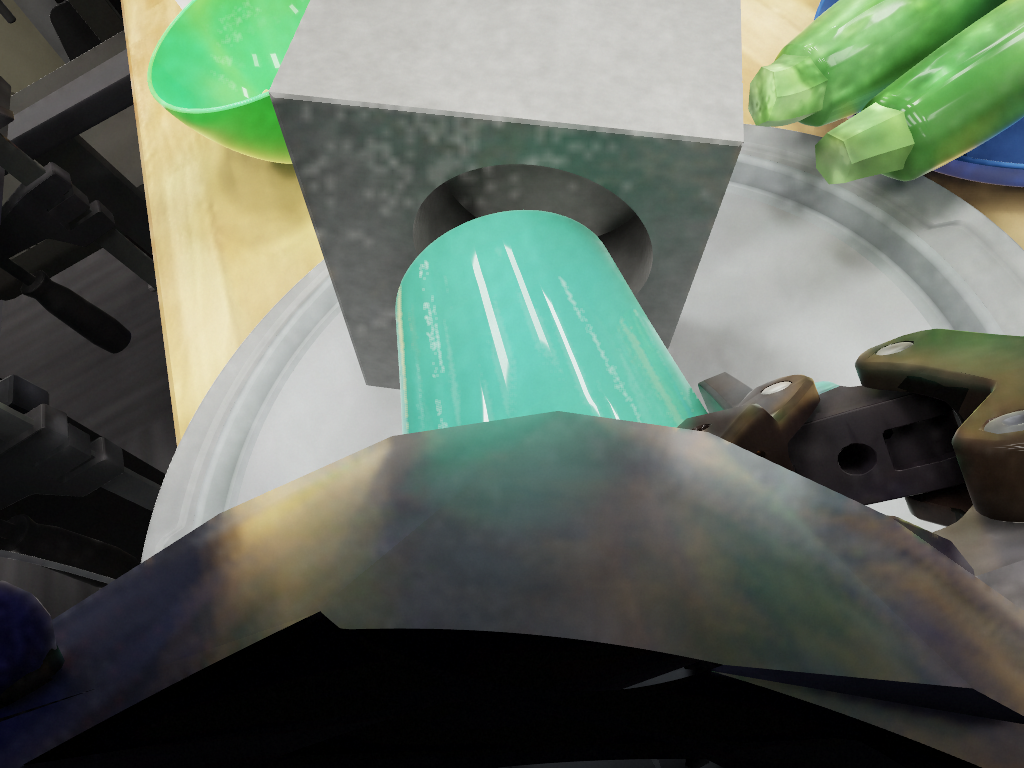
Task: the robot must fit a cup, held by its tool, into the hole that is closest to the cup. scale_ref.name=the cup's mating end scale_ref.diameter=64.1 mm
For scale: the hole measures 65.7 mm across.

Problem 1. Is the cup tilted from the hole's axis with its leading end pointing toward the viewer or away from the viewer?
away

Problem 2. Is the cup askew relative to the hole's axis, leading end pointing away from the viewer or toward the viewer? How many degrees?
away, 8°

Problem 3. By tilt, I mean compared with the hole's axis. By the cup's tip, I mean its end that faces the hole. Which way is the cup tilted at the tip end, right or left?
Left

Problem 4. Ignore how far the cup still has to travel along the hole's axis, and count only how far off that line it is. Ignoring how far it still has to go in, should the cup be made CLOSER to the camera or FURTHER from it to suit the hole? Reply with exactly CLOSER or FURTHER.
CLOSER

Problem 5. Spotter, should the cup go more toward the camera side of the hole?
Yes

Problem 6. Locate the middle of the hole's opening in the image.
[531, 255]

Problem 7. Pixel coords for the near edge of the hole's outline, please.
[548, 167]

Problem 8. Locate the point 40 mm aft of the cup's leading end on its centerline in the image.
[539, 407]

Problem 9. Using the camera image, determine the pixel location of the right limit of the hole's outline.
[648, 276]

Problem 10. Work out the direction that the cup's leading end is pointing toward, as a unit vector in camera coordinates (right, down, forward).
[-0.22, -0.80, 0.56]

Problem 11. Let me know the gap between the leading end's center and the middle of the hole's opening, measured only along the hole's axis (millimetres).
10.7 mm

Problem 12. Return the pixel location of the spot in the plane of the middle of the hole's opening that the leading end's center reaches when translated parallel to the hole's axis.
[508, 255]
